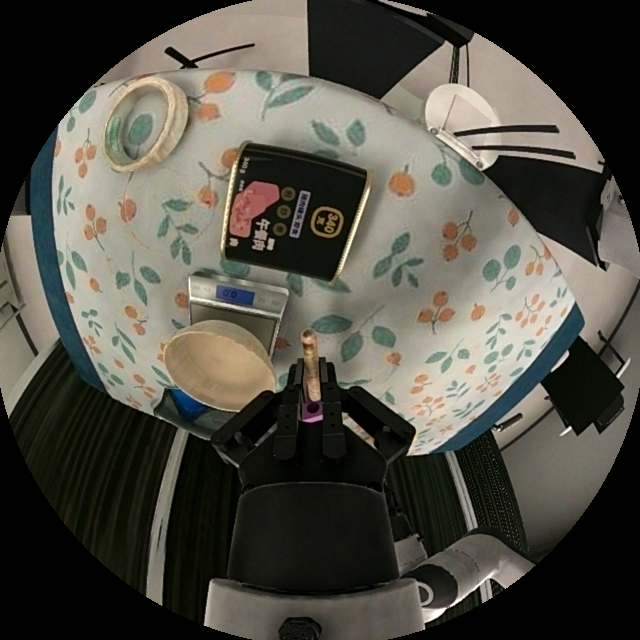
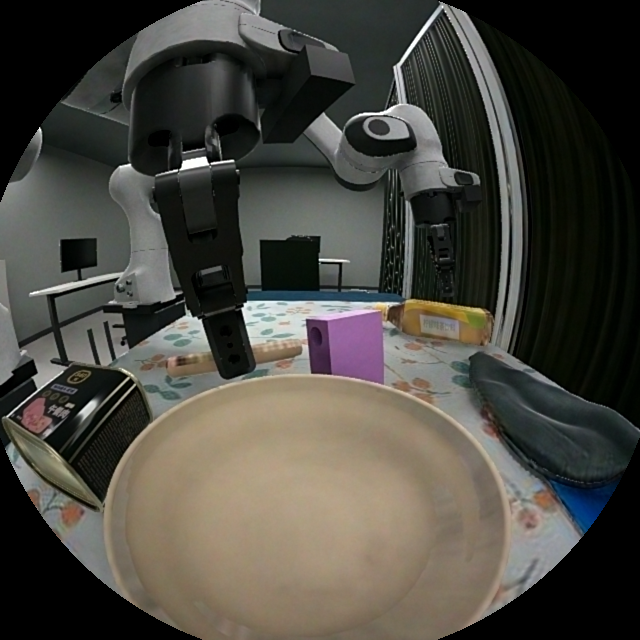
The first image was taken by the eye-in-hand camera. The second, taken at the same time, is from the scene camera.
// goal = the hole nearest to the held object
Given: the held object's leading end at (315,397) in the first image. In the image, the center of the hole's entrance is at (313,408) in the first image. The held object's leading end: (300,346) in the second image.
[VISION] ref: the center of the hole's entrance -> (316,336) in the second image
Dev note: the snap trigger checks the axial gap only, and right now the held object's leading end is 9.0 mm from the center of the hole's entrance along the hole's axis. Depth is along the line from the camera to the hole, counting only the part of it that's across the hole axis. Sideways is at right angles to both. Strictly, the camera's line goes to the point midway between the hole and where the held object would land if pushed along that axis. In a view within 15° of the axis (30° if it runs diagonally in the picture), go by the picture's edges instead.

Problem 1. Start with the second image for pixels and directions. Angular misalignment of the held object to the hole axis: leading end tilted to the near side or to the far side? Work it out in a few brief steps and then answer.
If it were straight, the held object would be seen about 61° from end-on
It's seen about 71° from end-on
Its back end leans 71 - 61 = 10° to the far side, so its leading end points to the near side
=> near side
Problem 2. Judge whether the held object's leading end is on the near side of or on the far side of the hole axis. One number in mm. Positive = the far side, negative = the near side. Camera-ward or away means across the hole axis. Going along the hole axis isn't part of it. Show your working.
The second image: leading end at (300,346), hole at (316,336)
The first image: leading end at (315,397), hole at (313,408)
Let g be the gap along the axis, d the offset away from the second image's camera, and s the offset downward in the second image
s ≈ 3.9 mm
In the second image it looks 11.6 mm out along the axis: 0.84 g + 0.55 d - 0.01 s = 11.6
In the first image it looks 7.3 mm across the axis (right is positive): 1.0 d - 0.08 s = 7.3
Solving: g = 8.9 mm, d = 7.6 mm
=> +7.6
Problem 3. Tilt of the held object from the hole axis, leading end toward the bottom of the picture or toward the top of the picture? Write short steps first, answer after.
Leading end at (300,346)
50 mm back along its center line: (223,359)
If it were straight, that would be at (225,363)
The difference has a component of 3.6 px toward the top of the picture
At about 1.71 px/mm, that's 3.6 / 1.71 = 2.1 mm
Its back end leans asin(2.1 / 50) = 2° that way, so its leading end points toward the bottom of the picture
=> down
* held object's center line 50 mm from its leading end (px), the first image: (312,363)
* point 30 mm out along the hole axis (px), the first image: (305,392)
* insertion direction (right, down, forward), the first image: [0.22, 0.79, 0.58]
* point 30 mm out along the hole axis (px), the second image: (274,345)
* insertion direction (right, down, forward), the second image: [0.81, -0.14, 0.57]
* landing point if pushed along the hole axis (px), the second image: (311,343)
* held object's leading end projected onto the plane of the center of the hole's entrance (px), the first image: (317,402)
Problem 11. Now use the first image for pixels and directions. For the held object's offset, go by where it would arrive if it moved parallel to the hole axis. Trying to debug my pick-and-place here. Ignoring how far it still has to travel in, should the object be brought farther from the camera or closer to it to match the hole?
Closer
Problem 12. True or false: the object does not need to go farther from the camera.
True
